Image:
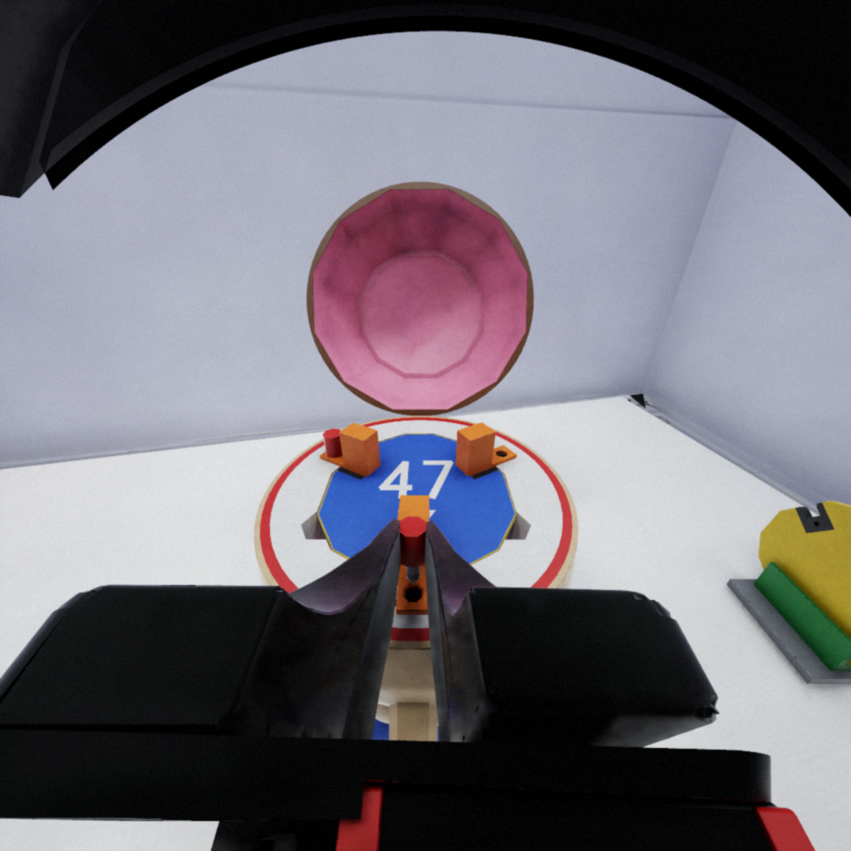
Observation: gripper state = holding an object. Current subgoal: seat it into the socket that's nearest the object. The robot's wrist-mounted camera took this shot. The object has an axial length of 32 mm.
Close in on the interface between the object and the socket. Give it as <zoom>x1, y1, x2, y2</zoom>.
<zoom>340, 520, 440, 620</zoom>
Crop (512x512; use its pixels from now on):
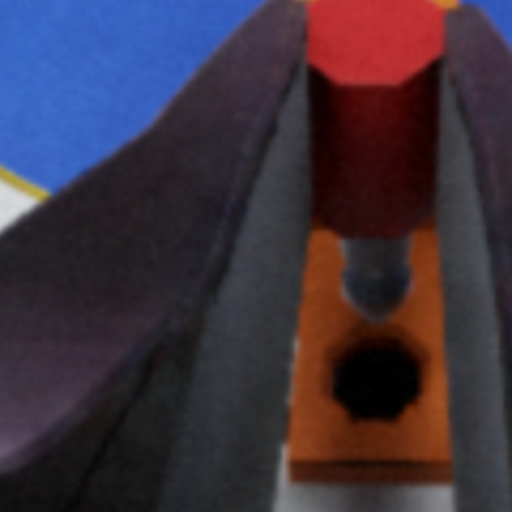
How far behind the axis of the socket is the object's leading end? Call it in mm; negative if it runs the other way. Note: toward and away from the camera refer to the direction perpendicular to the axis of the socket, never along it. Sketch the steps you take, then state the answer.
Bottom at [377, 314], socket at [375, 373]
Gap along the axis ≈ 1.4 mm
Pushed straight in, it lands at [378, 324]
Its miss has a component of 47.8 px away from the viewer
Scale that way ≈ 10.65 px/mm
Offset = 47.8 / 10.65 = 4.5 mm
Answer: 4.5
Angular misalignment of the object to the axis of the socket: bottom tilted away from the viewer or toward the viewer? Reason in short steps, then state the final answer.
Bottom at [377, 314]
30 mm back along its center line: [371, 43]
If it were straight, that would be at [369, 72]
The difference has a component of 30.0 px away from the viewer
At about 9.83 px/mm, that's 30.0 / 9.83 = 3.1 mm
Its top leans asin(3.1 / 30) = 6° that way, so its bottom points toward the viewer
Answer: Toward
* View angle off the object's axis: 41°
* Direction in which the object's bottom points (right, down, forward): [0.00, 0.91, 0.42]
